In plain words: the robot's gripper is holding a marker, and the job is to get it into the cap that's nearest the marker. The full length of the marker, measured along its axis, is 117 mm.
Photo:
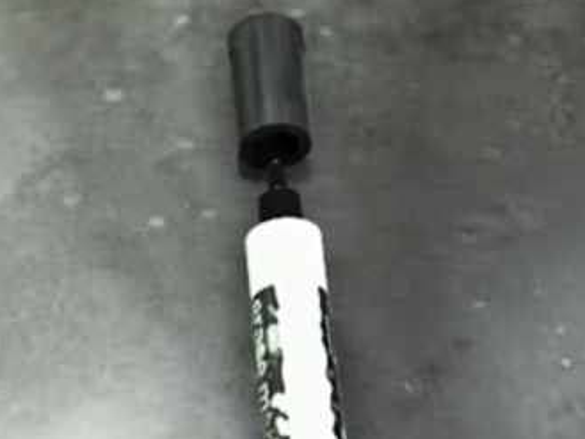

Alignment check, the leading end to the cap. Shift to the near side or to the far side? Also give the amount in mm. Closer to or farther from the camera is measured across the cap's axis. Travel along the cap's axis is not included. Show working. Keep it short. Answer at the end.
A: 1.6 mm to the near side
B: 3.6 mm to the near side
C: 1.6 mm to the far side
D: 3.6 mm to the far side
Leading end at [274, 160], cap at [275, 147]
Gap along the axis ≈ 2.2 mm
Pushed straight in, it lands at [274, 152]
Its miss has a component of 4.5 px to the far side
Scale that way ≈ 2.83 px/mm
Offset = 4.5 / 2.83 = 1.6 mm
=> A
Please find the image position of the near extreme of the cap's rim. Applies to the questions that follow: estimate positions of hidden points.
[273, 131]
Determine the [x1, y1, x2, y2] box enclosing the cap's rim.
[251, 131, 299, 162]
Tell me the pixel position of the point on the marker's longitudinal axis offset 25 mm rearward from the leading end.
[284, 255]
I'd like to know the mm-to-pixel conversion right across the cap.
4.5
